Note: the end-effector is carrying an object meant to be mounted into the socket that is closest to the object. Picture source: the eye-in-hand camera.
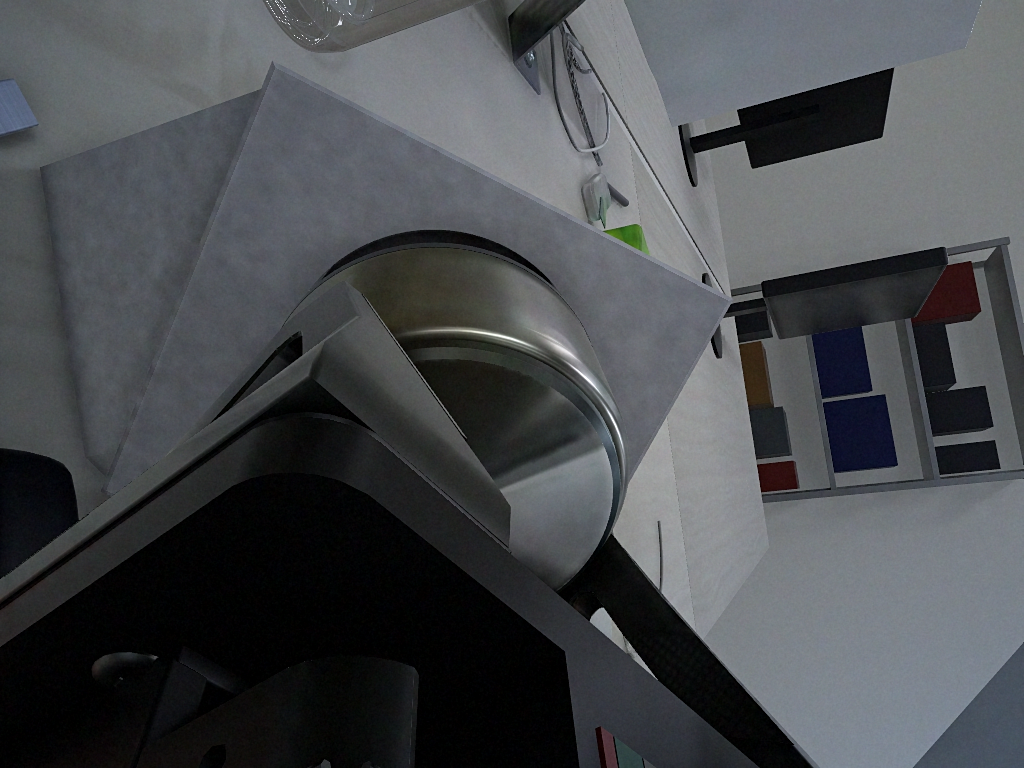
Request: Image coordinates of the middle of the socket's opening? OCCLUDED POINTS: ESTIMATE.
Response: (436, 385)
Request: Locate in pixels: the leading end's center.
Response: (435, 397)
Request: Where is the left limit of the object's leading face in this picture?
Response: (266, 394)
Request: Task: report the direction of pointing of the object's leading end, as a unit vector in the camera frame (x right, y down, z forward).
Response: [-0.12, -0.51, 0.85]
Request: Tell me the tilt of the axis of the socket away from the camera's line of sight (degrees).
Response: 16
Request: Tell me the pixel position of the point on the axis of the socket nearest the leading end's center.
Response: (435, 402)
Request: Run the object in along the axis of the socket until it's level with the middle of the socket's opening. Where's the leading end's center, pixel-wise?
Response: (436, 380)
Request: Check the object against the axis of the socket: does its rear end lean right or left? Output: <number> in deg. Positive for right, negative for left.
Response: 3
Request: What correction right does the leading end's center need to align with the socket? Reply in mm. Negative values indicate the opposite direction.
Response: 0.1
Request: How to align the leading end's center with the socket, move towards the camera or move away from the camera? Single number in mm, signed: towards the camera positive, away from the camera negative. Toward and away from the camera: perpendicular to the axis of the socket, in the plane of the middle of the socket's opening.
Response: -1.2
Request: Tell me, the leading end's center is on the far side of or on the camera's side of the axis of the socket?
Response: Camera's side
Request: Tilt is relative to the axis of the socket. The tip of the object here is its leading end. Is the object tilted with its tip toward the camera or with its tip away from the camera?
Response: It's tilted 15° with its tip toward the camera.
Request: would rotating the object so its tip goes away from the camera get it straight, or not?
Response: yes
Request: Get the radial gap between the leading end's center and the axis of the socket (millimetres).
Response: 1.2
